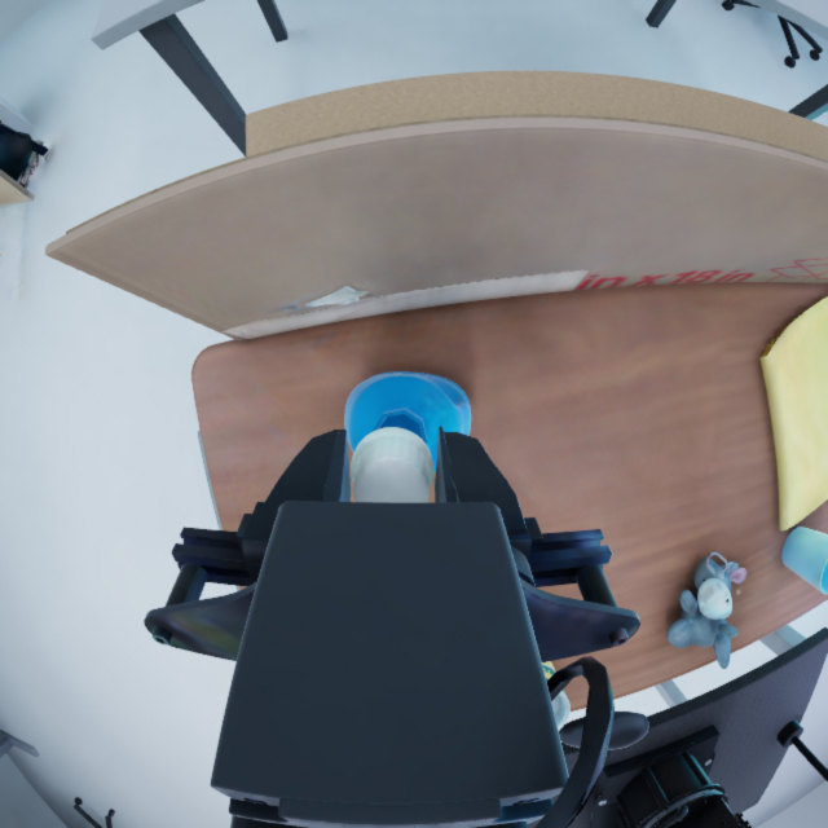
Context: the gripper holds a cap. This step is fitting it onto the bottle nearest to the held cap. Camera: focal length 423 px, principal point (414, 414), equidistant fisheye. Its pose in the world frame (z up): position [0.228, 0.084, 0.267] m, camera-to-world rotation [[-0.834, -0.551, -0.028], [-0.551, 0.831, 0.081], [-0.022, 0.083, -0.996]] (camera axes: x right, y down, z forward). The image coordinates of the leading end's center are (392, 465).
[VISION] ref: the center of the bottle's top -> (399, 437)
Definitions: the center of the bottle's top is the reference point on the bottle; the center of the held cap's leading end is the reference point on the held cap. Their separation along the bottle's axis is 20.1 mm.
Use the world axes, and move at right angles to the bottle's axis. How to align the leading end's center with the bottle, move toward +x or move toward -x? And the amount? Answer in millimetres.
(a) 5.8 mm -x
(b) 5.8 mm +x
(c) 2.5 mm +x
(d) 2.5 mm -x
c

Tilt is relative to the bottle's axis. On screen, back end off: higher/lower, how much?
Lower, 7°

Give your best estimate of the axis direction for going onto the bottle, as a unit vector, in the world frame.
[0.00, 0.00, -1.00]

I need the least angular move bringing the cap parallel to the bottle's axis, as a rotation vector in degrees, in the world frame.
[4, 7, 0]

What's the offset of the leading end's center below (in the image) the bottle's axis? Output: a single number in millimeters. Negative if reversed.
6.2

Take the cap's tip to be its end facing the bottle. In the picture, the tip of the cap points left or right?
left

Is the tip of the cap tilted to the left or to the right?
The tip is tilted to the left.

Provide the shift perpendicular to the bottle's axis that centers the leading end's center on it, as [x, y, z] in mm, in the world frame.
[2.5, -5.7, 0.0]
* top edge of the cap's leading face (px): (391, 426)
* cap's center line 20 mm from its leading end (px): (391, 488)
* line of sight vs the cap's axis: 19 deg
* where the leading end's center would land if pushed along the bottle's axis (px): (396, 454)
